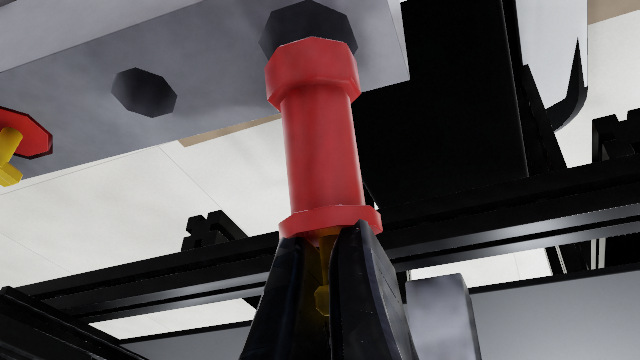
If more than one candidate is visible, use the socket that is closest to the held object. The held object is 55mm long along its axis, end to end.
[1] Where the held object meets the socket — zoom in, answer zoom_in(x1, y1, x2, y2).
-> zoom_in(120, 0, 460, 340)
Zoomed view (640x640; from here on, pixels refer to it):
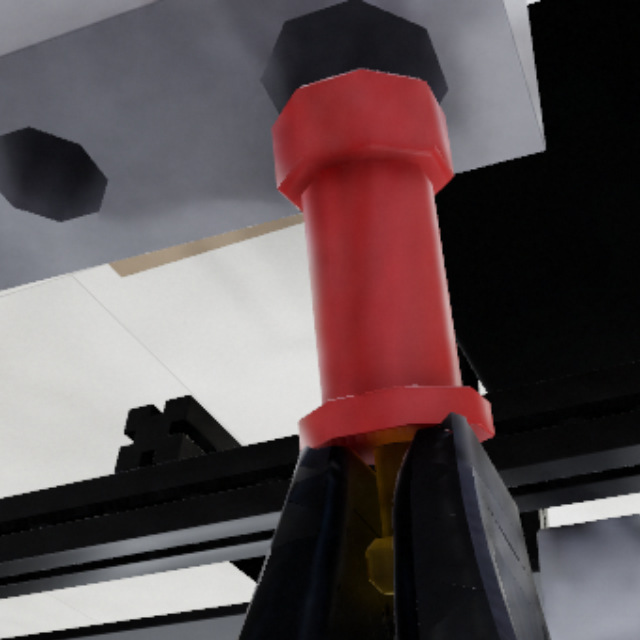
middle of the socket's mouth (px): (354, 84)
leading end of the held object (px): (358, 114)
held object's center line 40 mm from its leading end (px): (399, 446)
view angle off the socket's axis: 36 degrees
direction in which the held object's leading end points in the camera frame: [-0.11, -0.95, 0.30]
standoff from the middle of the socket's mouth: 6.5 mm
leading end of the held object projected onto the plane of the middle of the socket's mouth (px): (360, 81)
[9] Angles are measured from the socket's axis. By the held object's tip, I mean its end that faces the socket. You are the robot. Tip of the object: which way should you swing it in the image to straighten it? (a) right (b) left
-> a
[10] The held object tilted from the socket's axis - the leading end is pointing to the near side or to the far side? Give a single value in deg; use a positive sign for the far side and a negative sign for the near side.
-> -20
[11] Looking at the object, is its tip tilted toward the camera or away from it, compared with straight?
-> toward
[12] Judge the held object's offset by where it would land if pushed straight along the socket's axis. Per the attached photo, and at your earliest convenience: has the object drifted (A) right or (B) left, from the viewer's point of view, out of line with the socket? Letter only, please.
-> A
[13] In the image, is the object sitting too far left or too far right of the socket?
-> Right
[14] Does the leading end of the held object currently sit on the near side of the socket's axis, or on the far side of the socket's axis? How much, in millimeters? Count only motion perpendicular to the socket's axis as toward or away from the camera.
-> near side, 0.6 mm
